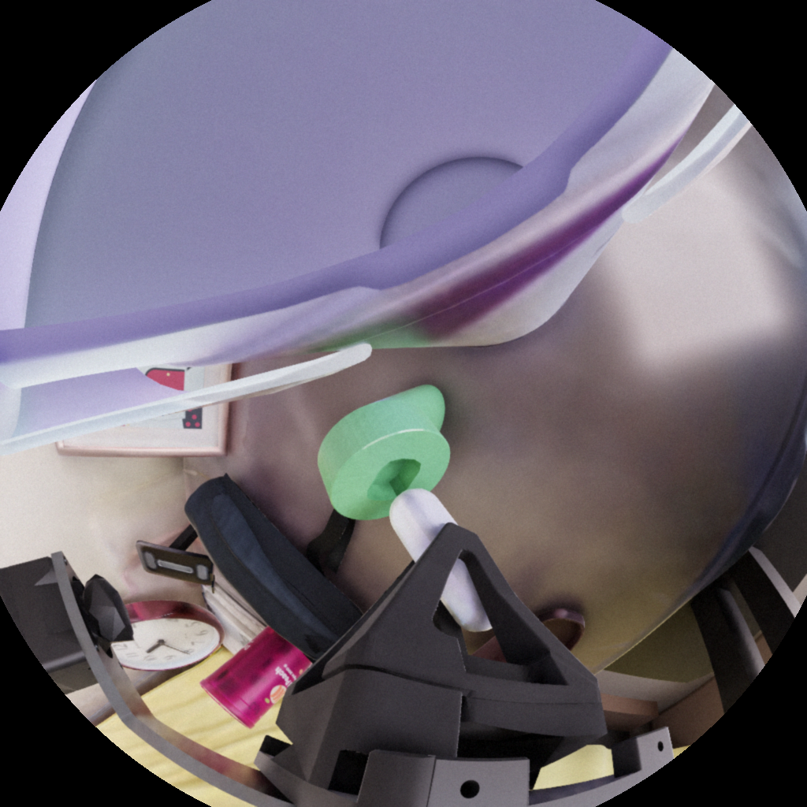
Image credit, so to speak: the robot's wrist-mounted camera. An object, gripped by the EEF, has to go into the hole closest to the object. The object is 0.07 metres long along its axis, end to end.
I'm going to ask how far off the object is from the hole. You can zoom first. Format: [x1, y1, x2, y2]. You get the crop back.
[300, 410, 520, 630]
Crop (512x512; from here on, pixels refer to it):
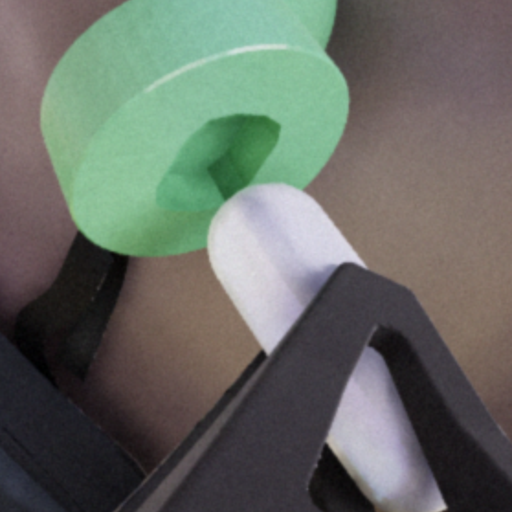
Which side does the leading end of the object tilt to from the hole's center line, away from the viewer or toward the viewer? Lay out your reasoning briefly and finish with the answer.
If it were straight, the object would be seen about 60° from end-on
It's seen about 64° from end-on
Its rear end leans 64 - 60 = 4° away from the viewer, so its leading end points toward the viewer
Answer: Toward
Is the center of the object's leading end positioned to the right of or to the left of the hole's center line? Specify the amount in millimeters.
Right, 0.2 mm
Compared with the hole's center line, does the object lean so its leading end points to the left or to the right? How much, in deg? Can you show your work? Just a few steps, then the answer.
Leading end at [239, 200]
50 mm back along its center line: [389, 410]
If it were straight, that would be at [372, 418]
The difference has a component of 18.8 px to the right
At about 6.04 px/mm, that's 18.8 / 6.04 = 3.1 mm
Its rear end leans asin(3.1 / 50) = 4° that way, so its leading end points to the left
Answer: Left, 4°
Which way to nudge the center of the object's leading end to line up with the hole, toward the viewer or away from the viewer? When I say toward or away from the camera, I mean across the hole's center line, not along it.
Toward
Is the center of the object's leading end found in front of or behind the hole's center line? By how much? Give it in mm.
Behind, 2.3 mm
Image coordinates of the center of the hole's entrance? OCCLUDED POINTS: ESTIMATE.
[218, 165]
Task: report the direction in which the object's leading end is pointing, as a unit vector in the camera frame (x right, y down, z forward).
[-0.50, -0.58, 0.64]
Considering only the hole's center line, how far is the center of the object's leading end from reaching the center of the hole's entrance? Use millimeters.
8.1 mm
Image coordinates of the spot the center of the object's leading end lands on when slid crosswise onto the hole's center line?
[235, 195]
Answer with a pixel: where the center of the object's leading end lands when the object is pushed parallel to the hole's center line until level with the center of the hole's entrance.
[222, 170]
